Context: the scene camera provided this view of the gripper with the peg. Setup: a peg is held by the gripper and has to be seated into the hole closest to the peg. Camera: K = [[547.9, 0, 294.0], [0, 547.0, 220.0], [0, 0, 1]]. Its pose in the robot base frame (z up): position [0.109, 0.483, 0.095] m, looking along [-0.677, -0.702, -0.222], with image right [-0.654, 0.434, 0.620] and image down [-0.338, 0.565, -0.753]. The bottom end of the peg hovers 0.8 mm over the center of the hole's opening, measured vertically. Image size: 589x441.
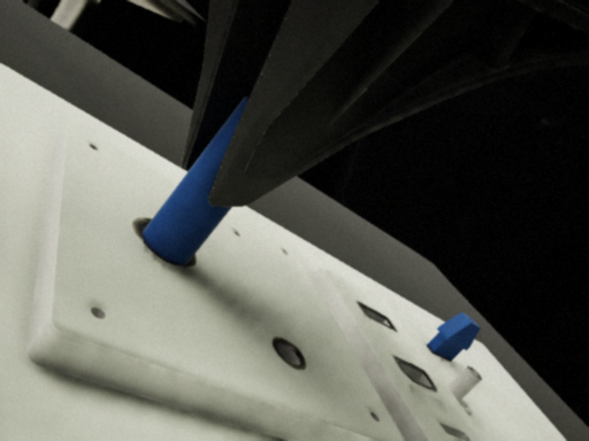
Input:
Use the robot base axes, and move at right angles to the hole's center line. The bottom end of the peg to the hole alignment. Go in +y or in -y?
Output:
-y
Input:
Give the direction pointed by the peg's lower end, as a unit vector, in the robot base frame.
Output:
[0.00, 0.00, -1.00]
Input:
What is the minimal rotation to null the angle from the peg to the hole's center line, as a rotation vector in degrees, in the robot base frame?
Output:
[0, 0, 0]
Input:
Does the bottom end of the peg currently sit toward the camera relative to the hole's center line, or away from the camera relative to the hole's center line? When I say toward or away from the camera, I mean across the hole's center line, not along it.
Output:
toward
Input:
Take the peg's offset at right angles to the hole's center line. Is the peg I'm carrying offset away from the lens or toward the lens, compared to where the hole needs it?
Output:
It's offset toward the lens.
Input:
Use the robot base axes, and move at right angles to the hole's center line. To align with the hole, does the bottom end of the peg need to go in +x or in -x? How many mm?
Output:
-x, 3.2 mm
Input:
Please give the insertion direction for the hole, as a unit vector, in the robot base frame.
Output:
[0.00, 0.00, -1.00]
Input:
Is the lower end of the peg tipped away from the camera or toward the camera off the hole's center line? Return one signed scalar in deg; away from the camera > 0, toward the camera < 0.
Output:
0
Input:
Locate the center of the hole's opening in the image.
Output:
(166, 241)
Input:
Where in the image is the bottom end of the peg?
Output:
(164, 248)
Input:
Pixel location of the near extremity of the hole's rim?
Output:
(159, 250)
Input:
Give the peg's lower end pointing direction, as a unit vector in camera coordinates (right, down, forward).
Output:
[-0.62, 0.75, 0.22]
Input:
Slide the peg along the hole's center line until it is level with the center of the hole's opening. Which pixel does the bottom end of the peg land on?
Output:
(163, 250)
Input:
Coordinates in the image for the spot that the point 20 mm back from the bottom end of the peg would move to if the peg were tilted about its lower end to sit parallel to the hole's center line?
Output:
(204, 195)
